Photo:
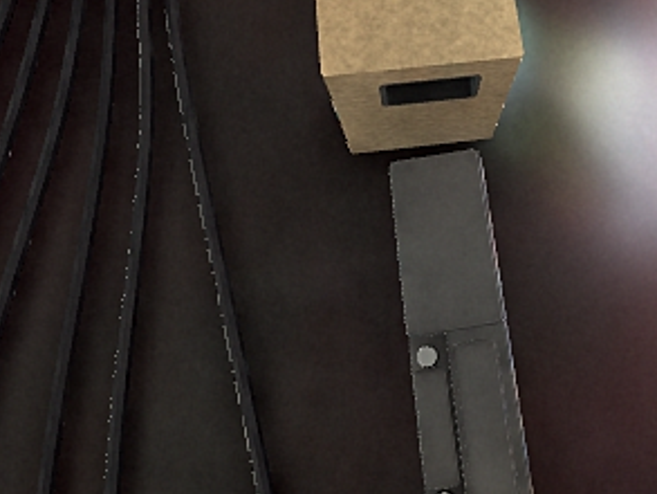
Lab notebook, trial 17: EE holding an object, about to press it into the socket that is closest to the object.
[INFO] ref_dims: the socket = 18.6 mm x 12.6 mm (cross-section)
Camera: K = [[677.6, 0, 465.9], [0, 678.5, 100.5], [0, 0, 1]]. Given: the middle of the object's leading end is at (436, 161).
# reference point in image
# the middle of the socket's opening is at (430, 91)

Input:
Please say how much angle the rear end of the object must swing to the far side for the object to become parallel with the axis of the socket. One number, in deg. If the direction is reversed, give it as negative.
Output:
+1
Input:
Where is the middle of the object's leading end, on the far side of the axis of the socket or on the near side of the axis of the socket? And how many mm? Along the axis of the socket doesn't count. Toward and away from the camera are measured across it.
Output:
near side, 1 mm
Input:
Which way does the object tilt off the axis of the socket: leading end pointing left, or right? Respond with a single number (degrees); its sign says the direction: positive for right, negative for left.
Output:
0
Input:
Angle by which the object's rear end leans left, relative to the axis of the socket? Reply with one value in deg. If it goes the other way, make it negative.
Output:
0
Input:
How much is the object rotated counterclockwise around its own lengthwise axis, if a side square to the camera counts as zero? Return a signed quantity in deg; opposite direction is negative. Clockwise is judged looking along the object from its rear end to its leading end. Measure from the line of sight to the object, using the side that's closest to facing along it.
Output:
+5
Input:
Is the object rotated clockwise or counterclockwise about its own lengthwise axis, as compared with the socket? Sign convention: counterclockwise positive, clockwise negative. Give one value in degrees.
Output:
+8
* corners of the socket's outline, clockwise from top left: (384, 85), (476, 76), (471, 96), (387, 105)
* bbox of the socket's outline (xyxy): [384, 76, 476, 105]
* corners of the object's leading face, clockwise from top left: (387, 161), (478, 146), (482, 161), (398, 174)
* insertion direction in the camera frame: [-0.13, -0.94, 0.31]
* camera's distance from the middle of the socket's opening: 14.3 cm
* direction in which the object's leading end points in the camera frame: [-0.14, -0.93, 0.33]
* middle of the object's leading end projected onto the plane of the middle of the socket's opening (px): (427, 90)
